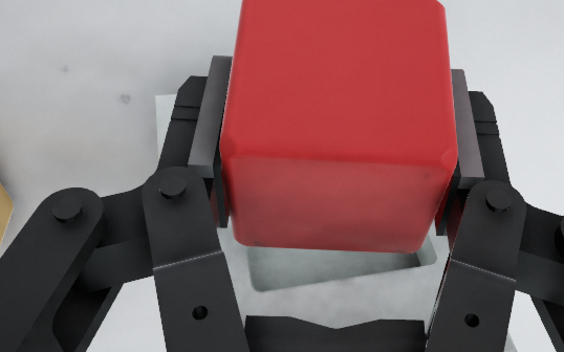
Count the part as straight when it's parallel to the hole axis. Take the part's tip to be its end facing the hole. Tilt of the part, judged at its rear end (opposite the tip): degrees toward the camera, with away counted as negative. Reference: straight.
11°
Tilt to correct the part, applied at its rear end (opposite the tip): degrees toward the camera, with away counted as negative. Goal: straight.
-11°
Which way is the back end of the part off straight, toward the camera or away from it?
Toward the camera, by 11°.
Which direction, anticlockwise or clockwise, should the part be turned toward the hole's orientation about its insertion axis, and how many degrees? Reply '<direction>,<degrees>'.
anticlockwise,13
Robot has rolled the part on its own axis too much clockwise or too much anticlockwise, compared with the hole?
clockwise
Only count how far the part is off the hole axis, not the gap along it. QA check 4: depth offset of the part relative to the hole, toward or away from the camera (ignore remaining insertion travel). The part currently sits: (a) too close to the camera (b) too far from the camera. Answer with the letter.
a
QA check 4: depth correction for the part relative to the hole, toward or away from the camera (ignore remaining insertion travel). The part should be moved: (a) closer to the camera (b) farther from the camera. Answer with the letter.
b
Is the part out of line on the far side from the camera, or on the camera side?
On the camera side, 4.0 mm.
